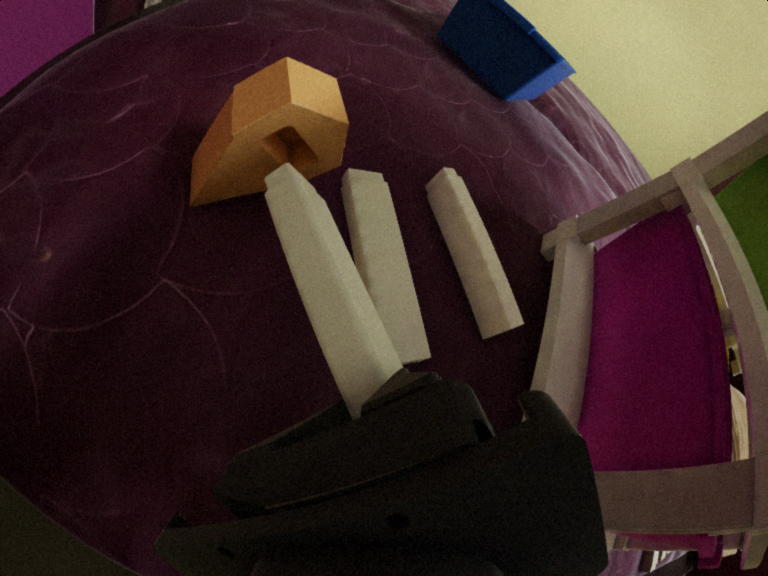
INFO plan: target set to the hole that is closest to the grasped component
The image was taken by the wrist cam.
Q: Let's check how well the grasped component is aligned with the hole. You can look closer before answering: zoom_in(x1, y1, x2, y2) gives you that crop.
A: zoom_in(100, 10, 520, 430)
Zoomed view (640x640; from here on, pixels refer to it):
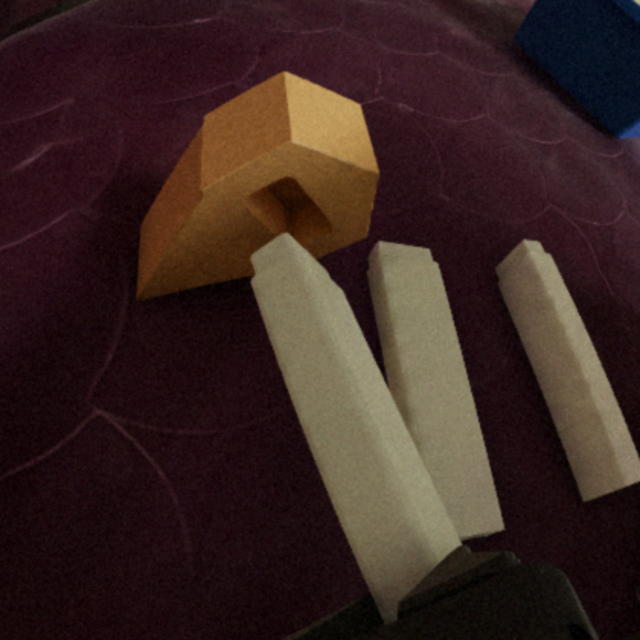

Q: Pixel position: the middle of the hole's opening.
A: [290, 215]

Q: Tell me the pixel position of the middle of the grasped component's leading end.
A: [291, 265]

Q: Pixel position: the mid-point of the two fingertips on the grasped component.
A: [438, 579]

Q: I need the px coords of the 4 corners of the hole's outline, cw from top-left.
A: [239, 200], [290, 173], [337, 229], [291, 250]

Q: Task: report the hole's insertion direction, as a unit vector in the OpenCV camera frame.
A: [-0.24, -0.93, 0.27]

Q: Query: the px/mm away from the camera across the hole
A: 1.7

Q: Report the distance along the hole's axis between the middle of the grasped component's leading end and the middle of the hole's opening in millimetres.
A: 25.4 mm

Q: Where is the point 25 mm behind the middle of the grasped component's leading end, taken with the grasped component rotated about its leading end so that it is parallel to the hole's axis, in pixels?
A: [299, 323]

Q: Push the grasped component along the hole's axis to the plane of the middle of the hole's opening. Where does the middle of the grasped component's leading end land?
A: [284, 215]

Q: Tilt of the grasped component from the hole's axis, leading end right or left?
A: left

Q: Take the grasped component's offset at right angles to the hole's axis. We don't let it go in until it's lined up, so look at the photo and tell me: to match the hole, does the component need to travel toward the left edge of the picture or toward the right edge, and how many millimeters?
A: Toward the right edge, 2.2 mm

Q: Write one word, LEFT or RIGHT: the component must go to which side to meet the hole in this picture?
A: RIGHT

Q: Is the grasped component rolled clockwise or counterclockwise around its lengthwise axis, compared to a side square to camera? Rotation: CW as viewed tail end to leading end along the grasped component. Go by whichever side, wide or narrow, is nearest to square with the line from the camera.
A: counterclockwise

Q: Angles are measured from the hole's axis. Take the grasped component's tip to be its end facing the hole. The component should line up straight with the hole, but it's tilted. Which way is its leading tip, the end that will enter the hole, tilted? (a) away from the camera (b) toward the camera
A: a

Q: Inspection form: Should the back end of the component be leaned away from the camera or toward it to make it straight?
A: The back end should be leaned 4° away from the camera.
